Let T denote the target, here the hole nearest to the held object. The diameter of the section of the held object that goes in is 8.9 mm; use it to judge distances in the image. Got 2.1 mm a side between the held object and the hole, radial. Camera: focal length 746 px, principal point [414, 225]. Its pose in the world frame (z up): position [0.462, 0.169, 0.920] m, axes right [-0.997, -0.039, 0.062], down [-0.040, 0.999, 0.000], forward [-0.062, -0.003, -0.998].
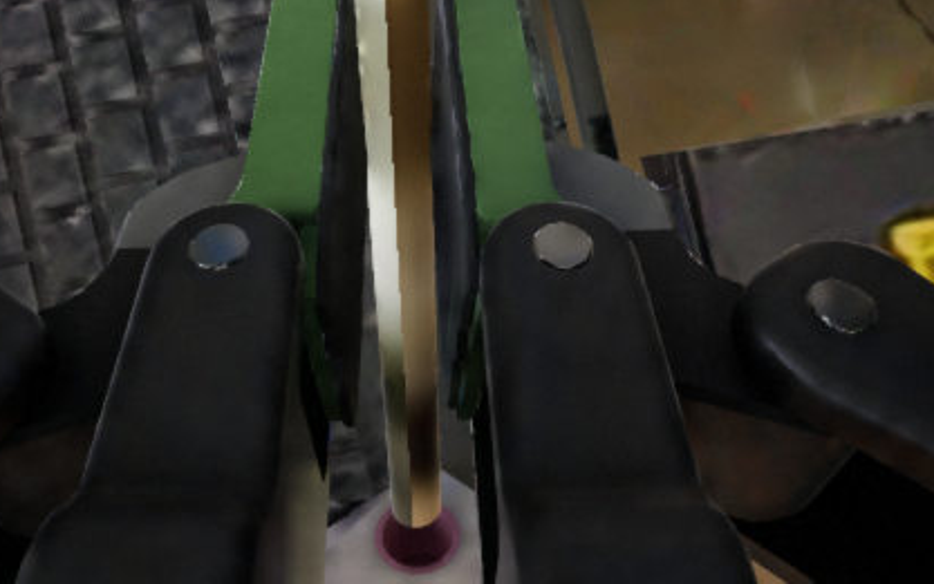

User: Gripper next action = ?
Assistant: It's lined up and straight, so push it straight in.
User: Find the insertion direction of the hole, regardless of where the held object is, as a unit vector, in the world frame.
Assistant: [-0.11, 0.85, -0.52]
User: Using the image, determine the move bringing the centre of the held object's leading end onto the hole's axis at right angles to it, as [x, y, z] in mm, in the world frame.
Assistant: [0.2, 0.0, 0.0]
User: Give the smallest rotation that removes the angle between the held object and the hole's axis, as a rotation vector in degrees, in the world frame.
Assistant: [-2, 0, 1]
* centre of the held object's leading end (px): [416, 506]
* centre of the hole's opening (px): [417, 534]
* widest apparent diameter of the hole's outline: 72 px
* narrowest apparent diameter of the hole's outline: 62 px
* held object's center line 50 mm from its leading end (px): [405, 274]
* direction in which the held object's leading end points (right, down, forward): [0.03, 0.87, 0.50]
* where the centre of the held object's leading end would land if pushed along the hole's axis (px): [418, 534]
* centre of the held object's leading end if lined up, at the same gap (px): [415, 507]
